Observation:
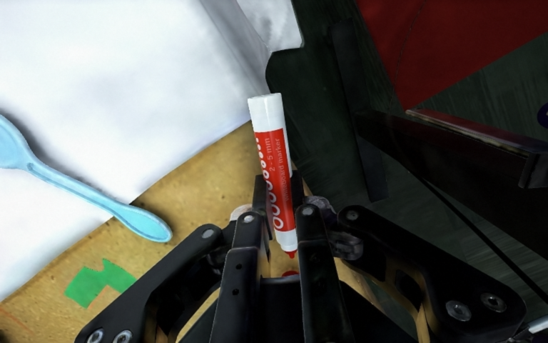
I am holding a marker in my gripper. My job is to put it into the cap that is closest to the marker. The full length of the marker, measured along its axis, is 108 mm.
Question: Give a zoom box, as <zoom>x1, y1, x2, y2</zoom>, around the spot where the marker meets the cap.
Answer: <zoom>240, 200, 350, 310</zoom>
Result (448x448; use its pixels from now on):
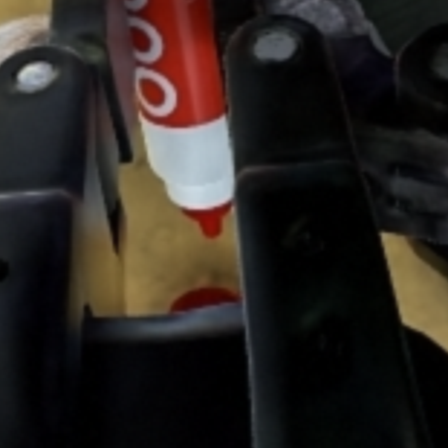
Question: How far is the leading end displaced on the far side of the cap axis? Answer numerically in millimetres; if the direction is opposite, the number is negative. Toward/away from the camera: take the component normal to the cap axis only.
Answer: -0.1
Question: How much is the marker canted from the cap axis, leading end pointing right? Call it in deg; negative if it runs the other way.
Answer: 7
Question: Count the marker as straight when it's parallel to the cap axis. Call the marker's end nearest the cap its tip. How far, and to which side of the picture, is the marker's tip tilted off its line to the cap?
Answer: 7° to the right
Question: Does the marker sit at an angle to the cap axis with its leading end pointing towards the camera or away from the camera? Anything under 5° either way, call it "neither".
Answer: neither
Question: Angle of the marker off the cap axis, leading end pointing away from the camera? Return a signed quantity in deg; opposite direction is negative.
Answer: 1
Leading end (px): [212, 231]
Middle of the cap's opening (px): [212, 320]
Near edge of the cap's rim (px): [212, 350]
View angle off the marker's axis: 49°
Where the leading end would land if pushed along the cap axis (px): [213, 320]
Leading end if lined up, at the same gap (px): [211, 231]
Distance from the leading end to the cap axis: 0.2 mm
